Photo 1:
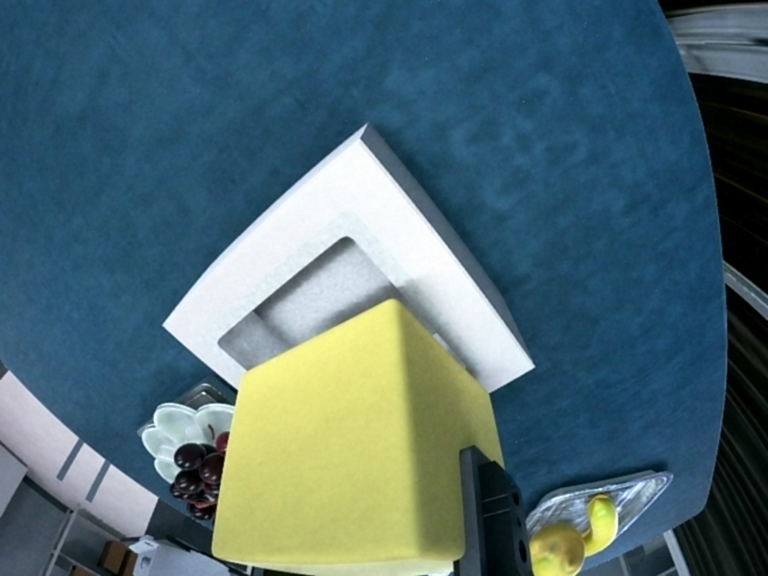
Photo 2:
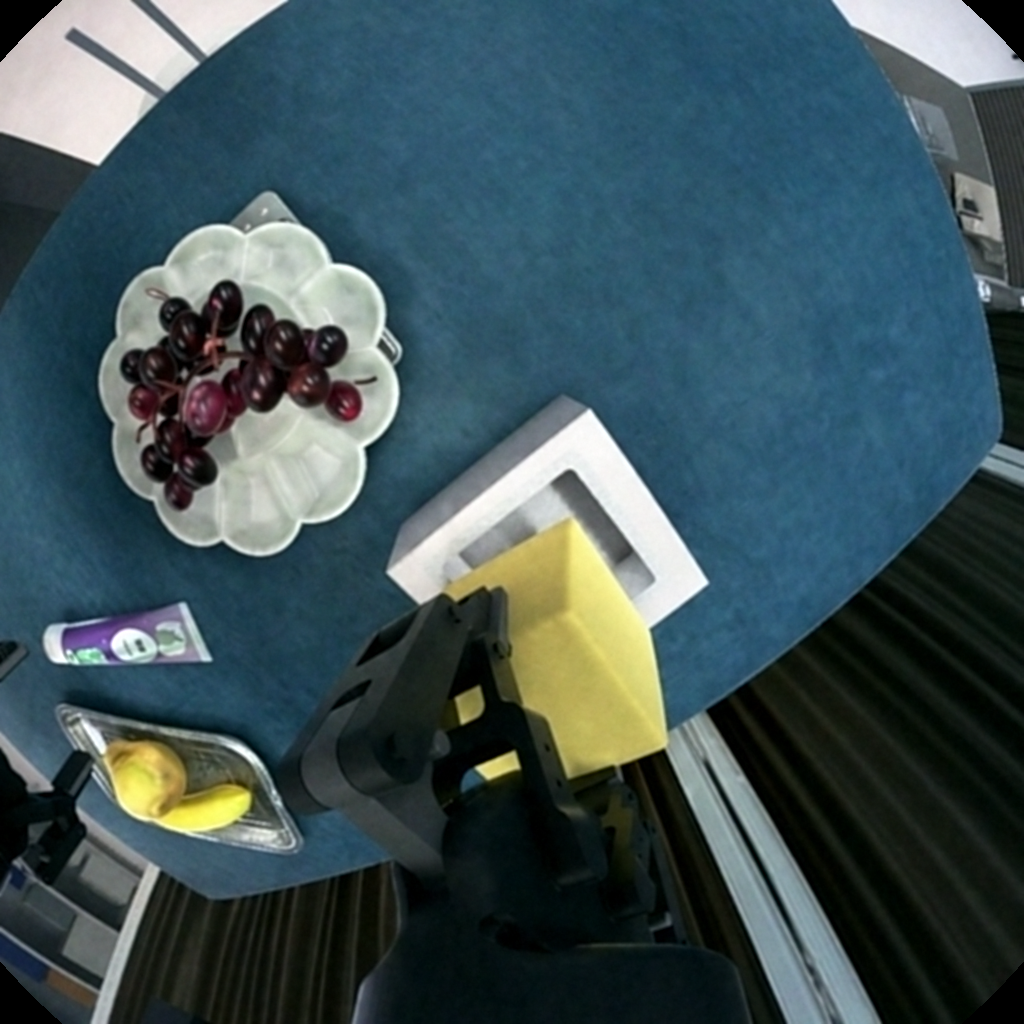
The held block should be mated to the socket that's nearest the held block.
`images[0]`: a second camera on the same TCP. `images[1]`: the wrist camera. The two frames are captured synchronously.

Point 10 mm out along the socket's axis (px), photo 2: (557, 586)
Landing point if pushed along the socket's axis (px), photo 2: (543, 599)
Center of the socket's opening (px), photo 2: (553, 575)
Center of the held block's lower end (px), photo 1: (369, 384)
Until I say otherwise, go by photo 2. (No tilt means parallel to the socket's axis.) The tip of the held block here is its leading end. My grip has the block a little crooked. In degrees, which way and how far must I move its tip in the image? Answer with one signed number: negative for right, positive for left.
13°
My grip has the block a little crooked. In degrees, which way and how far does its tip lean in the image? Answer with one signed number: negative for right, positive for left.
-13°
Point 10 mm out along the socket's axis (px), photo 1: (335, 375)
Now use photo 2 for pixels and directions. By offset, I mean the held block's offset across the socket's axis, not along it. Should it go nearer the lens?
Yes
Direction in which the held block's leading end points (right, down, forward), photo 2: [0.14, -0.37, 0.92]
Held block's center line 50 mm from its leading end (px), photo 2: (536, 686)
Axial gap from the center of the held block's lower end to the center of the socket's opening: 10.4 mm
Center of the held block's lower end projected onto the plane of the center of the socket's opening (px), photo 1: (370, 366)
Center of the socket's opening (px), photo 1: (338, 358)
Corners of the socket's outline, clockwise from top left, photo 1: (213, 343), (347, 232), (469, 368), (334, 438)
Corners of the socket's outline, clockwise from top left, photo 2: (437, 568), (570, 464), (657, 580), (538, 666)
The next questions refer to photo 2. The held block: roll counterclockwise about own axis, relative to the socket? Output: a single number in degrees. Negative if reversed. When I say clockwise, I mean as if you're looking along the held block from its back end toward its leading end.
-4
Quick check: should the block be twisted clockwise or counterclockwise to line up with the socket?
counterclockwise
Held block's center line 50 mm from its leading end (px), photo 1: (370, 514)
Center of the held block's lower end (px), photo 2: (547, 611)
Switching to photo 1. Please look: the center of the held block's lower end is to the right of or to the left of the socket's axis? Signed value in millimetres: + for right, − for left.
13.0
